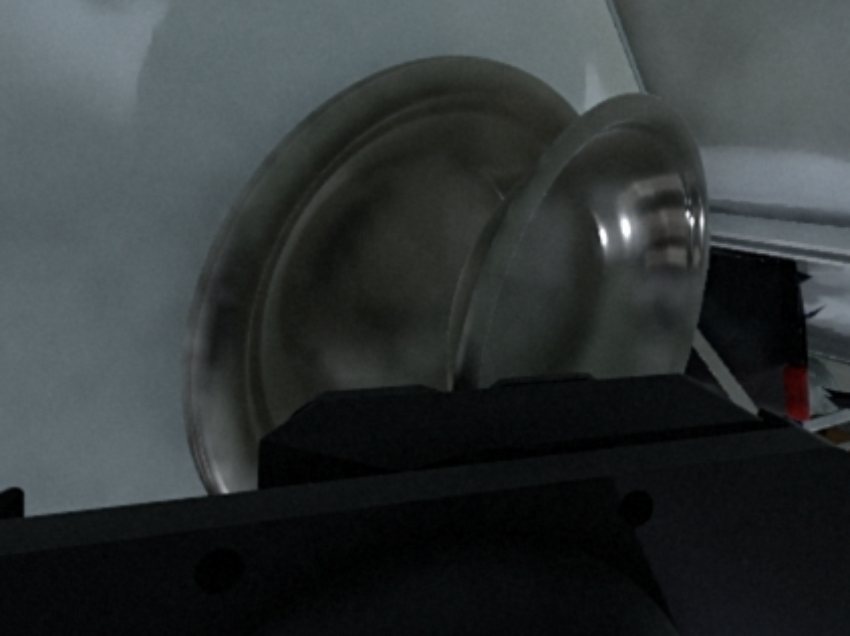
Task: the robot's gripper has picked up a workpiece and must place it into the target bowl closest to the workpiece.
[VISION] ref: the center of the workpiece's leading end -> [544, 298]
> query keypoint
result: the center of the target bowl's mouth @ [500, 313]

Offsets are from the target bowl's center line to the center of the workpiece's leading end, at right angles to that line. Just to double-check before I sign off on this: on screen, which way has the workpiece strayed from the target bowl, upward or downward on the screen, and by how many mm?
Upward, 15.7 mm

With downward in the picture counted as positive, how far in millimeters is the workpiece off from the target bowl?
-15.7 mm

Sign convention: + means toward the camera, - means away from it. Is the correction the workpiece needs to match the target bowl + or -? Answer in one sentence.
The correction is +.

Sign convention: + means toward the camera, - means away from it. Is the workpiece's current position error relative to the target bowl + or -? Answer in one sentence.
The error is -.
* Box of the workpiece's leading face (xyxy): [456, 189, 602, 407]
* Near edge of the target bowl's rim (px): [262, 244]
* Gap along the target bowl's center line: 6.4 mm
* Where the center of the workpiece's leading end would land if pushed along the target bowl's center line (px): [535, 295]
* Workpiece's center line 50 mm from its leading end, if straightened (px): [620, 322]
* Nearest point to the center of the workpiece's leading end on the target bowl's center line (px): [509, 316]
